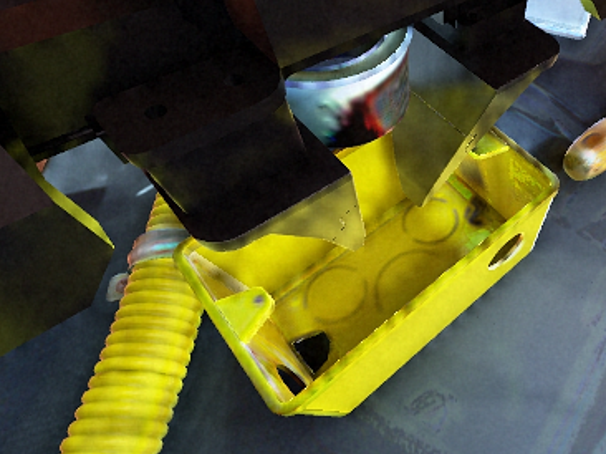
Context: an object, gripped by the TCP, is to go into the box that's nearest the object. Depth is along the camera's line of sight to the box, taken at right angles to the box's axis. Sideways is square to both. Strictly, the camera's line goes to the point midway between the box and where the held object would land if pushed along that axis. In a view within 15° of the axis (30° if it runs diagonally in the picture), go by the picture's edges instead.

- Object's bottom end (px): [342, 95]
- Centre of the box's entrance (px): [380, 213]
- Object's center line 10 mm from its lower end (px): [331, 66]
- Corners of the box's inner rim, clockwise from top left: [177, 251], [441, 90], [557, 180], [284, 405]
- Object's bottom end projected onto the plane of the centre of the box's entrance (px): [369, 167]

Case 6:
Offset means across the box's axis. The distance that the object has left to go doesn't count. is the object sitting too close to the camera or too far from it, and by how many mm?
too far from the camera, 20.2 mm

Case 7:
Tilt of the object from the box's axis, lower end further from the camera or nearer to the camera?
Further

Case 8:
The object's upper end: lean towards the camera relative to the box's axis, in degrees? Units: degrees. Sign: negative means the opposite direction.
3.1
